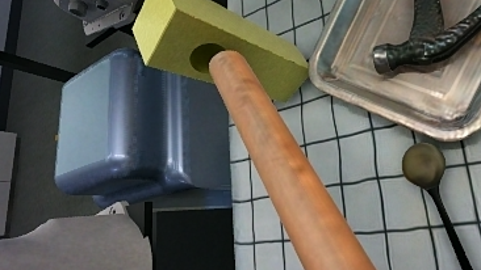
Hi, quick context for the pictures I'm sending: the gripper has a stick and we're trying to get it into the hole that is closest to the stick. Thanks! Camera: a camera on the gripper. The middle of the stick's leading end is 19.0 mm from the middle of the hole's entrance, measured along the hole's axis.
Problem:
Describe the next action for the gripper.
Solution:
Tilt the stick's back end 9° to the far side, pivoting on its leading end. Move the stick 9.5 mm left and 4.4 mm to the far side. Then slide it straight in.
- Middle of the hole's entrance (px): (209, 59)
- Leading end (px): (228, 66)
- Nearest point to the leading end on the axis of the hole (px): (218, 75)
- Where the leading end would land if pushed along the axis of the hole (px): (219, 50)
